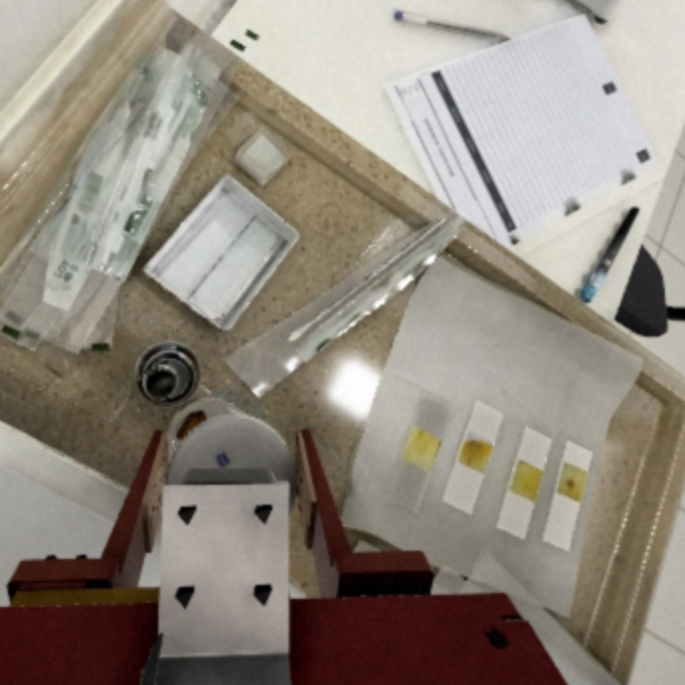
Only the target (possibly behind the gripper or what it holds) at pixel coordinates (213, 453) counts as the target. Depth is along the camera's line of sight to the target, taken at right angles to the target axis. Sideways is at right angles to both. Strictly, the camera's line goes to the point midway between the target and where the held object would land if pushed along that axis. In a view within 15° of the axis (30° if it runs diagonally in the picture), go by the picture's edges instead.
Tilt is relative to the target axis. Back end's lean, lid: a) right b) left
b
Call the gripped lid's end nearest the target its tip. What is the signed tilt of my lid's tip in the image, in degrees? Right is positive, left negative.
9°
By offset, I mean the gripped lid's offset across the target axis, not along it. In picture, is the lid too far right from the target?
Yes
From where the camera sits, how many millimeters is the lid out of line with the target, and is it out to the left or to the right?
2.3 mm, to the right
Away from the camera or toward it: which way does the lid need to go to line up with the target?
toward
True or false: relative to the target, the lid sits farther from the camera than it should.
True
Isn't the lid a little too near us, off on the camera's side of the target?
No
